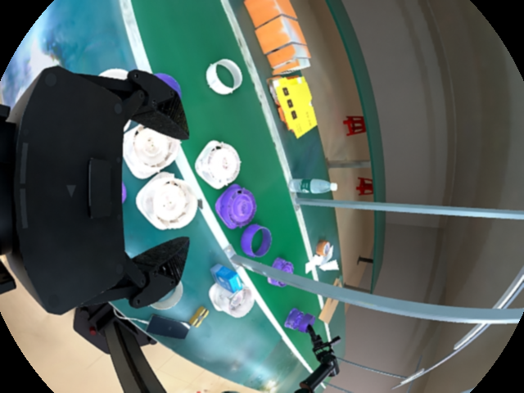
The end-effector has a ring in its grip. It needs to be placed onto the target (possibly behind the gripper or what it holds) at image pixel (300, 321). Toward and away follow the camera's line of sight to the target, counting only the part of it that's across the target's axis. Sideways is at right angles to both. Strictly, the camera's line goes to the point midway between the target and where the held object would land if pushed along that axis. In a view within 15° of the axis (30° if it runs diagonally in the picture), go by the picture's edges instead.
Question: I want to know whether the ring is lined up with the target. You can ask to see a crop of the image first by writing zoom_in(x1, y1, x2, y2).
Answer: zoom_in(260, 270, 360, 370)
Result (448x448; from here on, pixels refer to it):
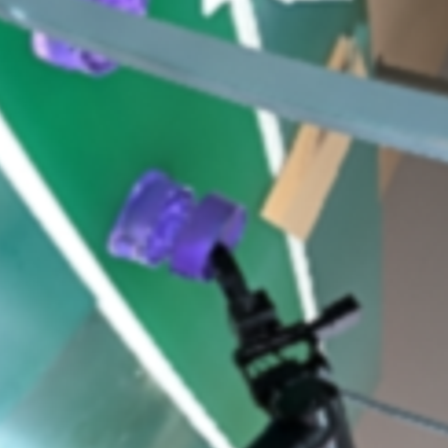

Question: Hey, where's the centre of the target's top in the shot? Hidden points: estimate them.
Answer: (181, 232)

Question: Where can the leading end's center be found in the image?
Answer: (194, 231)

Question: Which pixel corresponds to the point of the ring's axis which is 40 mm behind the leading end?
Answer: (219, 242)

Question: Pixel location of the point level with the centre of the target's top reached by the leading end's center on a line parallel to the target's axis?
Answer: (184, 227)

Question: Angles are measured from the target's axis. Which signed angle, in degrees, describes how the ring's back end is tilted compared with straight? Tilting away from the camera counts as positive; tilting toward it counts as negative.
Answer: +4°
